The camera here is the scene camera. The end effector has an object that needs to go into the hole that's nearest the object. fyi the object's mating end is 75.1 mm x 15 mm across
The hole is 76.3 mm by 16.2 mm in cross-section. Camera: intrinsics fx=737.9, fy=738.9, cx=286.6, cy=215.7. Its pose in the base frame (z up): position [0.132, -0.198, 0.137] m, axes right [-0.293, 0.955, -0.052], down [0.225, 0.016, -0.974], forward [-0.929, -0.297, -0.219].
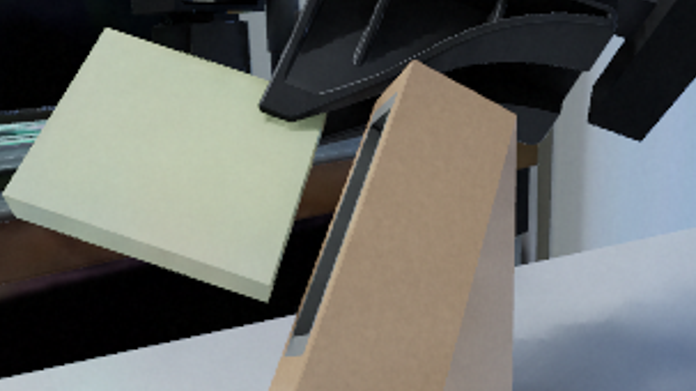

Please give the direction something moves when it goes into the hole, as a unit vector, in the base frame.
[-0.30, 0.81, -0.50]

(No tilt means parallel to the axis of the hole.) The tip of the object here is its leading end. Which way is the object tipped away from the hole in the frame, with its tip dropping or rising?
rising

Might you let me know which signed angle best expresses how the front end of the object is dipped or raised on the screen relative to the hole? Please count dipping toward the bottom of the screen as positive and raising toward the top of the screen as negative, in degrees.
-10.6°

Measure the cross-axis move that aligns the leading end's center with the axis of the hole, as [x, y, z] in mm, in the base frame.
[16.4, 7.2, 1.8]

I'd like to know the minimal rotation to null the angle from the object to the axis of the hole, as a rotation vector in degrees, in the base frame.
[-13, 0, 9]

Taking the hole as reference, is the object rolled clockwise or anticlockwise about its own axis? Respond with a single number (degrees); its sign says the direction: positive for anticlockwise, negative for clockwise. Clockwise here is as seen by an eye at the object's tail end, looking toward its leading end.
9.8

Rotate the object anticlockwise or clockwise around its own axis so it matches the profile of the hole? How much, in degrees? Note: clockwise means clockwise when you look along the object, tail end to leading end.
clockwise, 9.8 degrees

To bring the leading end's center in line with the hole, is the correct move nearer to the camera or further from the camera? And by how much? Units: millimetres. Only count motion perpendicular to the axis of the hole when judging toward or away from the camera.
Hard to tell from this view: probably between 23.0 mm nearer and 10.0 mm nearer. A closer look or another angle would help.

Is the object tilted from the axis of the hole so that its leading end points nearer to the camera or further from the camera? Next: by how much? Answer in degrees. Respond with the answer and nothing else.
nearer, 11.7 degrees

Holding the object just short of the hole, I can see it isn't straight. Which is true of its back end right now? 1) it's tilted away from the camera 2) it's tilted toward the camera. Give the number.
1
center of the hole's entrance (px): [343, 218]
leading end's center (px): [300, 195]
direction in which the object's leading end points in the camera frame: [0.96, 0.27, -0.06]
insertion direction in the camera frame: [0.89, 0.44, 0.15]
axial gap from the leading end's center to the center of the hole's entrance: 11.2 mm
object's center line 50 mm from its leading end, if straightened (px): [151, 121]
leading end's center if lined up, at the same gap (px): [308, 200]
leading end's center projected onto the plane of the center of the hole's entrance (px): [332, 211]
